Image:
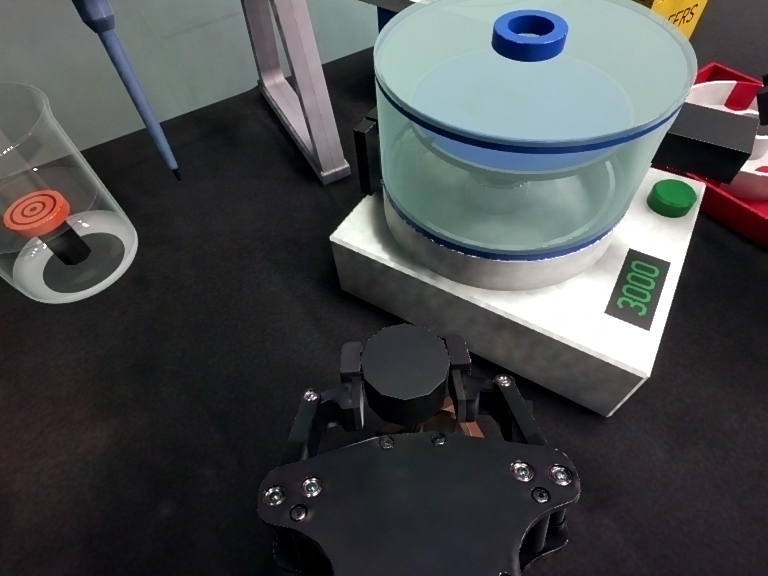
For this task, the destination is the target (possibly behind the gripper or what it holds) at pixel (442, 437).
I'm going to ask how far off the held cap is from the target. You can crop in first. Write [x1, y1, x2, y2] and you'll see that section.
[280, 280, 480, 480]
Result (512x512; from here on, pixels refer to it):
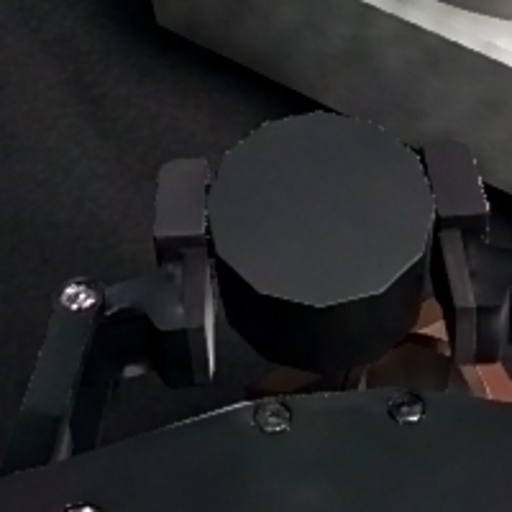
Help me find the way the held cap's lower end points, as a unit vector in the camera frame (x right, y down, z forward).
[0.05, 0.67, 0.74]
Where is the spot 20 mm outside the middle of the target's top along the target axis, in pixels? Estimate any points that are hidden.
(421,360)
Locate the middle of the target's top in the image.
(415,402)
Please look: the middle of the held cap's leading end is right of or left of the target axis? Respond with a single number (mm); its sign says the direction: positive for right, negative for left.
-16.3
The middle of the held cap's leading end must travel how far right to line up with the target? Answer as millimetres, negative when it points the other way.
16.3
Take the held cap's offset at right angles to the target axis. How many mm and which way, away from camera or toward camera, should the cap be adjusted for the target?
15.8 mm toward the camera.
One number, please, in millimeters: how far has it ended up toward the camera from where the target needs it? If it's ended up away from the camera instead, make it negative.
-15.8 mm
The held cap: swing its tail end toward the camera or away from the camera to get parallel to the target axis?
toward
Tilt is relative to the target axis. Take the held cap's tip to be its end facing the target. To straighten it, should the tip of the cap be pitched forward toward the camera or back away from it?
The tip should be pitched back away from the camera.
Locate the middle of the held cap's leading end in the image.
(321,275)
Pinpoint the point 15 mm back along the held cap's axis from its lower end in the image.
(320,226)
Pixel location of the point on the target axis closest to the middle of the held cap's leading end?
(418,377)
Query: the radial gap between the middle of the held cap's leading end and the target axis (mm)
22.7 mm
